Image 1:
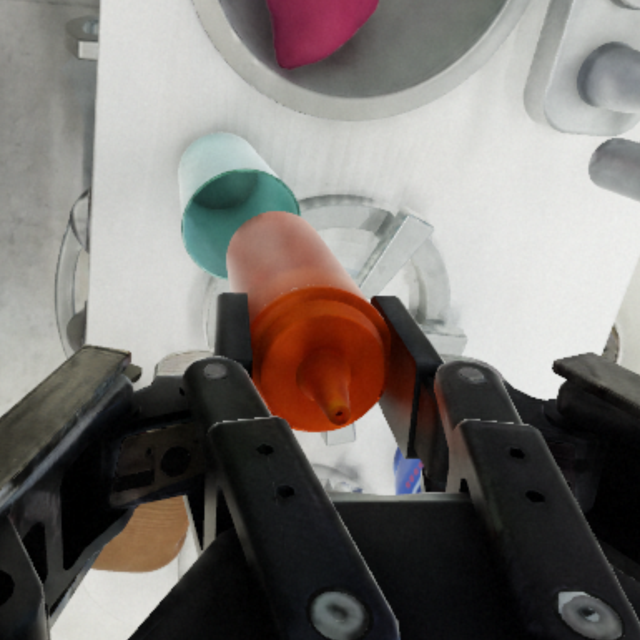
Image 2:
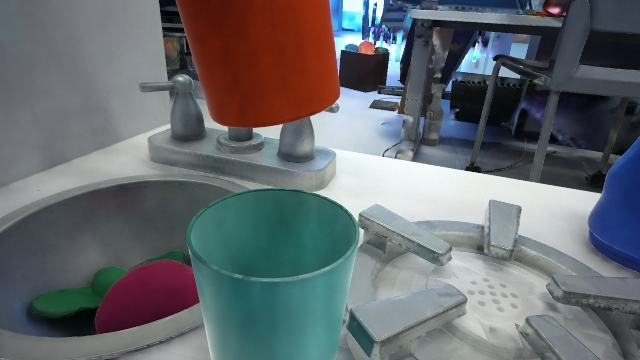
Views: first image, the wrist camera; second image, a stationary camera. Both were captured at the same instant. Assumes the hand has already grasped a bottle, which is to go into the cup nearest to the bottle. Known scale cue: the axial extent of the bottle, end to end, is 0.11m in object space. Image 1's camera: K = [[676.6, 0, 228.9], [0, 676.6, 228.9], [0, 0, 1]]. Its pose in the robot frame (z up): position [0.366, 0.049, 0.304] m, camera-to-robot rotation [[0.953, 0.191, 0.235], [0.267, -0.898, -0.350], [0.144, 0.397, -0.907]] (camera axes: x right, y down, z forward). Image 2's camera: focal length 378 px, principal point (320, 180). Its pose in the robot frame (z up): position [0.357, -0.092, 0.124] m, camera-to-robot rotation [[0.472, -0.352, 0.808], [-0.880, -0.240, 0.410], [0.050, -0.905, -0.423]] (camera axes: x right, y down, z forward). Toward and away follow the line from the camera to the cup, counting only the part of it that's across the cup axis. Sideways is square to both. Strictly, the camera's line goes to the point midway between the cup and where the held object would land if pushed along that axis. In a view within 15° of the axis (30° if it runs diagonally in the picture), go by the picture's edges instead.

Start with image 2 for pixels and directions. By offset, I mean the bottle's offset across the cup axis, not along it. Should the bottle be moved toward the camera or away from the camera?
toward the camera
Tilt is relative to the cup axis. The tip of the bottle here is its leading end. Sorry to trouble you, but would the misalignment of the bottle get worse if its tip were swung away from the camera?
Yes
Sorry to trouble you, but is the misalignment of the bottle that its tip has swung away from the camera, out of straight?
Yes
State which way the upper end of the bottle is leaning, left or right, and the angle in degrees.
Left, 11 degrees
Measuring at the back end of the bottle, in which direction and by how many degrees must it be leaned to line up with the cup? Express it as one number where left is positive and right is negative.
-11°
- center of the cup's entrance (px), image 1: (242, 227)
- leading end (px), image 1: (275, 258)
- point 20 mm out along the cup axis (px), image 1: (251, 249)
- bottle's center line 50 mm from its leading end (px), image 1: (295, 308)
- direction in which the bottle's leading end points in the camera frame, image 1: [-0.05, -0.23, 0.97]
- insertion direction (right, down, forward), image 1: [-0.14, -0.40, 0.91]
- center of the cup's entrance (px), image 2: (275, 224)
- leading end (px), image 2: (276, 105)
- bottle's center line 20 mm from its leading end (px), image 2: (259, 23)
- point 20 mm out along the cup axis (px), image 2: (275, 158)
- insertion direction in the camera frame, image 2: [-0.05, 0.90, 0.42]
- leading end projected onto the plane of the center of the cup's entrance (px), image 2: (276, 213)
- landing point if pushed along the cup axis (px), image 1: (258, 221)
